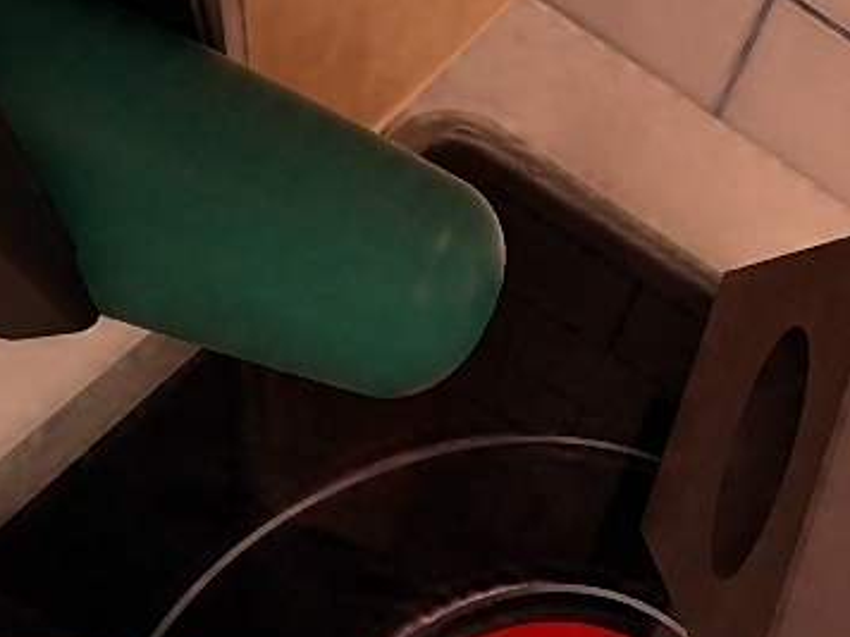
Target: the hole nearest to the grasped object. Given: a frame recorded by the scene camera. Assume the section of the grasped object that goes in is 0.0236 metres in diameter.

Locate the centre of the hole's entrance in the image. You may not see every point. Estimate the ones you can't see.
[757, 450]

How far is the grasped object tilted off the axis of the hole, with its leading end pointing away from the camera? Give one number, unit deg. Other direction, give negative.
7

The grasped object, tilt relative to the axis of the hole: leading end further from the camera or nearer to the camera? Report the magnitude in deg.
7° further

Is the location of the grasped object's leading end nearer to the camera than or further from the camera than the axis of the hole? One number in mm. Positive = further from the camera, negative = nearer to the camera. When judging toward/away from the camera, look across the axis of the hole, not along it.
8.4

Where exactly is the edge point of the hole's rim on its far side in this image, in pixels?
[732, 439]

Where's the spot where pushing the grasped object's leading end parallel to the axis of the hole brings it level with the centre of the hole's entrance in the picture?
[754, 400]

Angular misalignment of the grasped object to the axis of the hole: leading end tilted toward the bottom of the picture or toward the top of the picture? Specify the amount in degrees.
4° down

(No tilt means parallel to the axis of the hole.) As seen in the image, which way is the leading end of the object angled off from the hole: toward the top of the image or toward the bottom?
bottom

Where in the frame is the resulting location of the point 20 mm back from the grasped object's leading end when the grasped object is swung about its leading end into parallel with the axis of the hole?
[281, 249]

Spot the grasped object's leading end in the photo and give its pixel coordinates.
[490, 316]

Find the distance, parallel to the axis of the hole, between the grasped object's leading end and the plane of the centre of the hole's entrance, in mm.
28.3 mm

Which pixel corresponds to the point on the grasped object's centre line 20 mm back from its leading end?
[283, 234]

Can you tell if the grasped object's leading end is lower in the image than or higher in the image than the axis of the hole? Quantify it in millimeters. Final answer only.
4.7 mm higher

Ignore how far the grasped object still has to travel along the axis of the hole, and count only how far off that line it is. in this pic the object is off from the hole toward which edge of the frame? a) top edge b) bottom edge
a
